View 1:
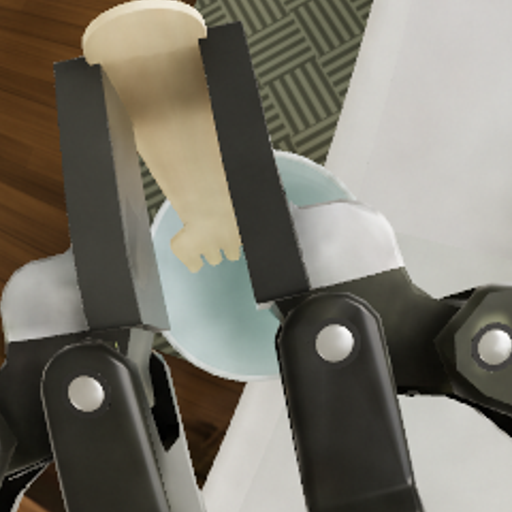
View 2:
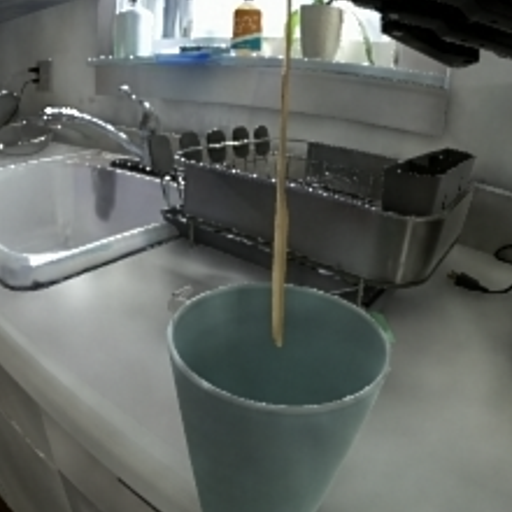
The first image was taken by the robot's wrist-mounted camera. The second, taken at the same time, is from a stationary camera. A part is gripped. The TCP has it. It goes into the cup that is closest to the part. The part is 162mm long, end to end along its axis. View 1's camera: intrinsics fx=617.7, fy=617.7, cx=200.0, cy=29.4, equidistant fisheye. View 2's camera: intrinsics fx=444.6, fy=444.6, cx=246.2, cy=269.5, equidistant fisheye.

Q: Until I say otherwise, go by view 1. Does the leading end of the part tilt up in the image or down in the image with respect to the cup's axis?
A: Down
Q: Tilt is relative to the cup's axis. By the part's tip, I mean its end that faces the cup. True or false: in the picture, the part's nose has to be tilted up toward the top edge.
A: True
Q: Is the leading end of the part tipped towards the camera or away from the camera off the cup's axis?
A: Away
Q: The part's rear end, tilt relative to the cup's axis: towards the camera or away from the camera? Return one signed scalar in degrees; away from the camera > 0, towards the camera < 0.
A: -10
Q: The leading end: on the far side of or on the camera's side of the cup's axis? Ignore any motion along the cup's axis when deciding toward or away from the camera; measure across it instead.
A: Far side
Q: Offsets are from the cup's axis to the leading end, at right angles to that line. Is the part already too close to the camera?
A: No
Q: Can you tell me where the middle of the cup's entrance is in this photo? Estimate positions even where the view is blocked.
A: (253, 263)
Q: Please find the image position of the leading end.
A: (225, 262)
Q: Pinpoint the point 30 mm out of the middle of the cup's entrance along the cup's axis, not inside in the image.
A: (230, 255)
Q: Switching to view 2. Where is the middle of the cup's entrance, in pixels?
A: (281, 332)
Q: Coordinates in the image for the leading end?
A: (276, 334)
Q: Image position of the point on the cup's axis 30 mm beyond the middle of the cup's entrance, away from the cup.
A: (290, 262)
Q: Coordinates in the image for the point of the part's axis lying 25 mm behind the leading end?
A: (280, 267)
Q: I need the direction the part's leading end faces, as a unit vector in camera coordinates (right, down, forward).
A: [-0.04, 0.98, 0.20]
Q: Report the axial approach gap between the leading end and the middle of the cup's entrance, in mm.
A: 4.6
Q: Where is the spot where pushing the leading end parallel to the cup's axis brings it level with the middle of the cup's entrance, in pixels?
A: (275, 345)
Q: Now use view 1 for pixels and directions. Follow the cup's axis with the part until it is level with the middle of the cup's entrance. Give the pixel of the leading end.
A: (229, 263)
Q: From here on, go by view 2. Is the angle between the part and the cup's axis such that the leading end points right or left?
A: Right
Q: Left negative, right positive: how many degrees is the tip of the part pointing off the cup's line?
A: 3°
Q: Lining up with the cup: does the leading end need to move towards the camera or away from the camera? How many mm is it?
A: 9.0 mm away
